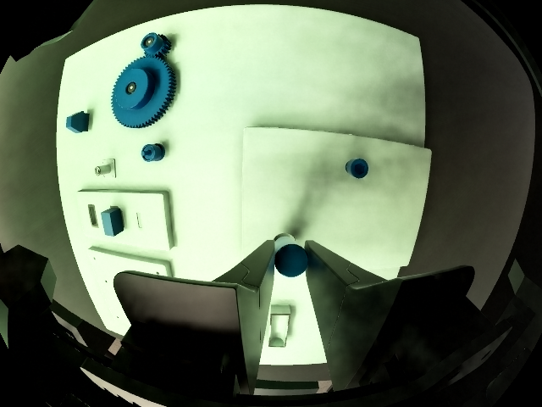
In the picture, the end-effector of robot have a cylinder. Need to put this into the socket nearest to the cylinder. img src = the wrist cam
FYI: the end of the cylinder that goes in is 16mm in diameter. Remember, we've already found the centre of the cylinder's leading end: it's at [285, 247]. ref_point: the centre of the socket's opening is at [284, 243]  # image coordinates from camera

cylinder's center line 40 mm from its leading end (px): [289, 257]
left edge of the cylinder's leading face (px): [273, 249]
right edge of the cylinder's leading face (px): [296, 246]
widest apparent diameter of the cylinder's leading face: 23 px
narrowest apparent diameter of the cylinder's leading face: 23 px
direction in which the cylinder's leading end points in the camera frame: [0.01, 0.09, 1.00]
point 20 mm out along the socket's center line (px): [285, 257]
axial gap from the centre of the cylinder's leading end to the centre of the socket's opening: 9 mm
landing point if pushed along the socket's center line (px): [284, 242]

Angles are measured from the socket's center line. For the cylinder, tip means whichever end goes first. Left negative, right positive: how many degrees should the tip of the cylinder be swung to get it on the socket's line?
2.7°

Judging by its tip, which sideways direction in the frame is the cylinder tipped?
Left

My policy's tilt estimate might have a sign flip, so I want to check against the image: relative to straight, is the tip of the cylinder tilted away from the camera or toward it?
The tip is tilted away from the camera.
